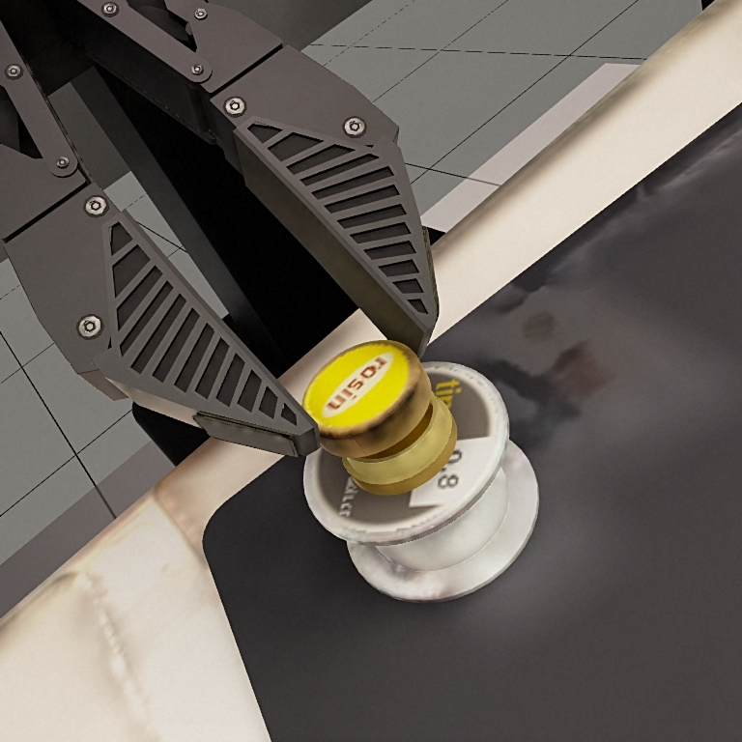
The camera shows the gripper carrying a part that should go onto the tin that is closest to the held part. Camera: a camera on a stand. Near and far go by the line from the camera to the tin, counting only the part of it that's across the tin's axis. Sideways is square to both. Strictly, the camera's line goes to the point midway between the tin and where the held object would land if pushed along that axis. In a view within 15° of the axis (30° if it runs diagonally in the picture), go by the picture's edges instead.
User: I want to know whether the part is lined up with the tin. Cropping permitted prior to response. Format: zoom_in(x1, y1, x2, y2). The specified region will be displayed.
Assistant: zoom_in(270, 320, 460, 510)
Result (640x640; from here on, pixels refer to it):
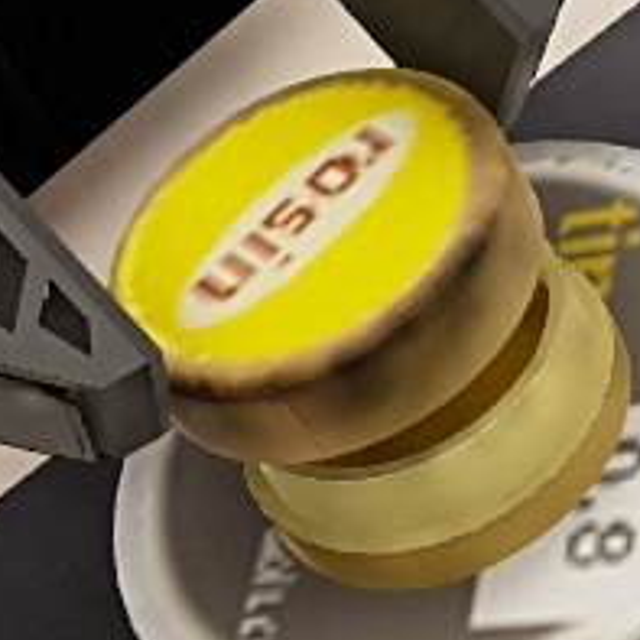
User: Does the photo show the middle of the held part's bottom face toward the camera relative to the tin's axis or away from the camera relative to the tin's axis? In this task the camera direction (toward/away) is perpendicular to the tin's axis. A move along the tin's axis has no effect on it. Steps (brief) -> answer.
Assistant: Leading end at (343,291), tin at (391,333)
Gap along the axis ≈ 8.7 mm
Pushed straight on, it lands at (389,369)
Its miss has a component of 29.7 px toward the camera
Scale that way ≈ 9.32 px/mm
Offset = 29.7 / 9.32 = 3.2 mm
So: Toward
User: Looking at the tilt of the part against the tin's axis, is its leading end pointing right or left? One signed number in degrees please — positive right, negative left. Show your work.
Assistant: Leading end at (343,291)
10 mm back along its center line: (283,196)
If it were straight, that would be at (286,194)
The difference has a component of 3.1 px left
At about 14.8 px/mm, that's 3.1 / 14.8 = 0.2 mm
Its tail end leans asin(0.2 / 10) = 1° that way, so its leading end points right
So: +1
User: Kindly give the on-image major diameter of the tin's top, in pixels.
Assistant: 366 px
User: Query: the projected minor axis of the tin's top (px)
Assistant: 247 px
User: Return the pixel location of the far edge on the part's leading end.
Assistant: (278,177)
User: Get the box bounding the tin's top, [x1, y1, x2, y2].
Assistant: [225, 200, 563, 480]
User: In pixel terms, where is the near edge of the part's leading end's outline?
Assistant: (418,420)
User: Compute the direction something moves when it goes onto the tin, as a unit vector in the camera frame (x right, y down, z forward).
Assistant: [0.39, 0.68, 0.62]
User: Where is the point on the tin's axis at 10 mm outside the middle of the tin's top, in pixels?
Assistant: (339,243)
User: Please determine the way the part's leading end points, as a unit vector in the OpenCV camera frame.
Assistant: [0.40, 0.67, 0.62]
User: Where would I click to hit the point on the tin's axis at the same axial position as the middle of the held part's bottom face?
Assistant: (346,255)
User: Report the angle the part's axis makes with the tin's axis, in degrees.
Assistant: 1°
